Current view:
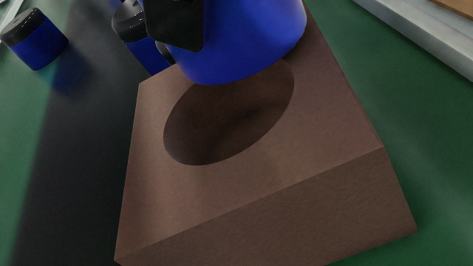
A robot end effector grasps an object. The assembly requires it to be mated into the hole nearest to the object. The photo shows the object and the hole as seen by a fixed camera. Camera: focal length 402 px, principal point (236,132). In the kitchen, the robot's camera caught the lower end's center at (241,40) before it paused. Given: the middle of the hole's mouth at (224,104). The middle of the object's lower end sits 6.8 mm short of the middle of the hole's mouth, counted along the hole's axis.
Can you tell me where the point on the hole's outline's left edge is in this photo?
(164,145)

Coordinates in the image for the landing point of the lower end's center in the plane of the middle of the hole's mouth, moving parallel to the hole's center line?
(248,51)

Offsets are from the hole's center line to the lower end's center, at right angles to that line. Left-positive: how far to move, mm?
21 mm

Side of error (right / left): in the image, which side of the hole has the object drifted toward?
Right

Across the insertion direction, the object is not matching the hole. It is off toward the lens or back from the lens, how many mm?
Back from the lens, 25 mm.

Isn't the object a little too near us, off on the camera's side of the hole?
No

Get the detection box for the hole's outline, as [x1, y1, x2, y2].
[163, 53, 294, 165]

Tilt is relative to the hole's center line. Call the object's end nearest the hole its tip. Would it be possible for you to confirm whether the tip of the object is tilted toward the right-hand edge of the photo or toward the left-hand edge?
It is tilted toward the left-hand edge.

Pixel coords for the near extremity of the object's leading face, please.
(265,70)

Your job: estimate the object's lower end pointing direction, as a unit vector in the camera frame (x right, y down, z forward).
[0.38, 0.67, 0.64]
